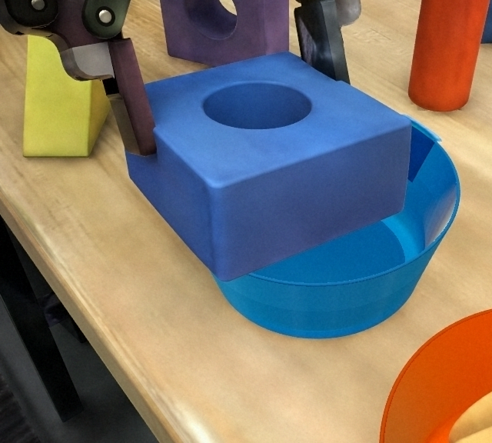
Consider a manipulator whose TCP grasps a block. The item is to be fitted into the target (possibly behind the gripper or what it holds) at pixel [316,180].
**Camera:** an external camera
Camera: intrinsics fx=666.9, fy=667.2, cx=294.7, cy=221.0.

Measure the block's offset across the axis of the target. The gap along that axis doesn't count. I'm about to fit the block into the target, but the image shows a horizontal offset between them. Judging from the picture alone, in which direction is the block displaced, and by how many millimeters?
Left, 21.7 mm.

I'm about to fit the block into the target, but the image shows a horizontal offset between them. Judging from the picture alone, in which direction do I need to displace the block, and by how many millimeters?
Right, 21.7 mm.

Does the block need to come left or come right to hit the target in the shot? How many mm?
Right, 21.7 mm

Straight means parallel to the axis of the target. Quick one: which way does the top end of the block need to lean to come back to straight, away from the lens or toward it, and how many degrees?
Toward the lens, 7°

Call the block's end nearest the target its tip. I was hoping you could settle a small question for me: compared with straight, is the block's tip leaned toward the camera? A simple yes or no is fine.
Yes

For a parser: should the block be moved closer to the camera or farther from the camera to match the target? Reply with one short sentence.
It should be moved farther from the camera.
